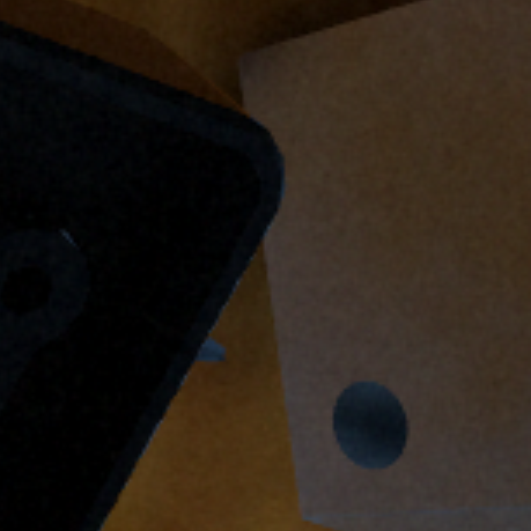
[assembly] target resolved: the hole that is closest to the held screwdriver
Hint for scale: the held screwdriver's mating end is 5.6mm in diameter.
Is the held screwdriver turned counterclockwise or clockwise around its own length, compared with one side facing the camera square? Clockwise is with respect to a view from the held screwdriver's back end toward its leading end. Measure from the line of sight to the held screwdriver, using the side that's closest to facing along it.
counterclockwise

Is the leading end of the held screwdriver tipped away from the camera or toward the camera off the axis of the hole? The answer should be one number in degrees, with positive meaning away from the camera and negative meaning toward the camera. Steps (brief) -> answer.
If it were straight, the held screwdriver would be seen about 42° from end-on
It's seen about 49° from end-on
Its back end leans 49 - 42 = 7° away from the camera, so its leading end points toward the camera
=> -7

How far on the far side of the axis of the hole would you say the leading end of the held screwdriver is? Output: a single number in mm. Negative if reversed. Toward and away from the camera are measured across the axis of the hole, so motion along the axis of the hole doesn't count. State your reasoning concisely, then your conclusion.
Leading end at (221, 355), hole at (369, 424)
Gap along the axis ≈ 25.6 mm
Pushed straight in, it lands at (384, 413)
Its miss has a component of 13.6 px toward the camera
Scale that way ≈ 8.23 px/mm
Offset = 13.6 / 8.23 = 1.7 mm
=> -1.7
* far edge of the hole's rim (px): (333, 411)
